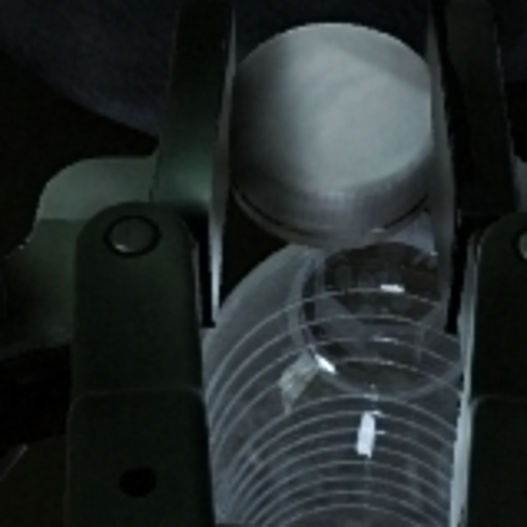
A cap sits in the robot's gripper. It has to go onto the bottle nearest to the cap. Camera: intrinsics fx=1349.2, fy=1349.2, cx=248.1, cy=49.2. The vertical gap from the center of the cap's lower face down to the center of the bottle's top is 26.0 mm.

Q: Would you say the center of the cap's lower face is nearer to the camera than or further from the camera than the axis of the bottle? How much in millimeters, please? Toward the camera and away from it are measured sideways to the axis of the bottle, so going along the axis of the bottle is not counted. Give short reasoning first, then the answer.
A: Leading end at (332, 157), bottle at (389, 267)
Gap along the axis ≈ 26.0 mm
Pushed straight on, it lands at (329, 262)
Its miss has a component of 0.7 px further from the camera
Scale that way ≈ 5.95 px/mm
Offset = 0.7 / 5.95 = 0.1 mm
Answer: 0.1 mm further
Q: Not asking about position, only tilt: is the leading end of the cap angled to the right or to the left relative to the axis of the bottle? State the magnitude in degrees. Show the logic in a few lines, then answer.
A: Leading end at (332, 157)
10 mm back along its center line: (334, 111)
If it were straight, that would be at (334, 111)
The difference has a component of 0.1 px to the right
At about 7.99 px/mm, that's 0.1 / 7.99 = 0.0 mm
Its top leans asin(0.0 / 10) = 0° that way
Answer: 0°
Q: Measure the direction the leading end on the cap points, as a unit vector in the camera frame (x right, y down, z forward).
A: [0.03, 0.64, 0.76]
